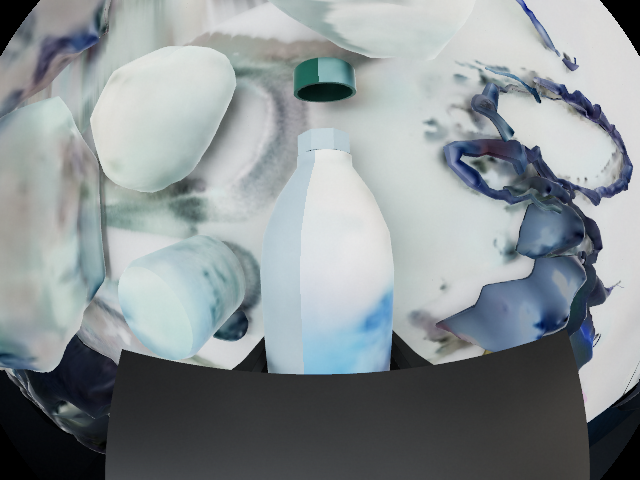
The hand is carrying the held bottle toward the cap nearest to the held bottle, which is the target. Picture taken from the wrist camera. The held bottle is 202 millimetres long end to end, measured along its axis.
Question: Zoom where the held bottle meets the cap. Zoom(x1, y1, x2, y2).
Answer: zoom(170, 40, 440, 310)
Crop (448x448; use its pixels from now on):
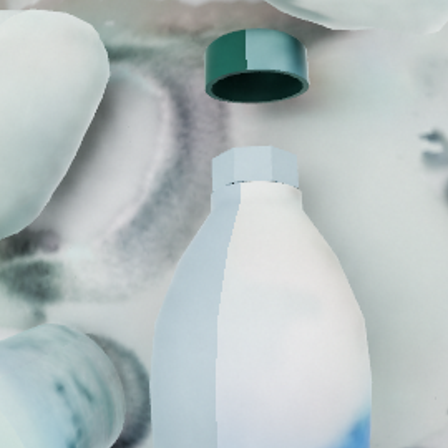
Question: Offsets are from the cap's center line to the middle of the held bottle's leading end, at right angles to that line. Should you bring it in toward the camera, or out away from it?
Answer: In toward the camera
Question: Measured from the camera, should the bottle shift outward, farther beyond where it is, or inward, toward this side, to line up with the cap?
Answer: Inward
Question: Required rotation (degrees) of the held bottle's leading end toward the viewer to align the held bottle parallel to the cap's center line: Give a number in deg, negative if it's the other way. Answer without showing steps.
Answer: +11.7
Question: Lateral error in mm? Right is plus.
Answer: -1.8 mm
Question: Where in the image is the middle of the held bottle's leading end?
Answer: [255, 162]
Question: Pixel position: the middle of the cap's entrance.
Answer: [257, 88]
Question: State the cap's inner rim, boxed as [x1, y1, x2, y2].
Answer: [211, 71, 303, 102]
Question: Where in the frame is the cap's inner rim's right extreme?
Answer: [303, 87]
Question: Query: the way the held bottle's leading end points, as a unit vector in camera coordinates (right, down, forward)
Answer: [-0.02, -1.00, -0.02]
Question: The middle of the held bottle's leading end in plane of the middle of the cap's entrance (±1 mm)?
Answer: No
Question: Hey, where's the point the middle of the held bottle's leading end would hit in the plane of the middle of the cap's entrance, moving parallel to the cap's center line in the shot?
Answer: [252, 91]
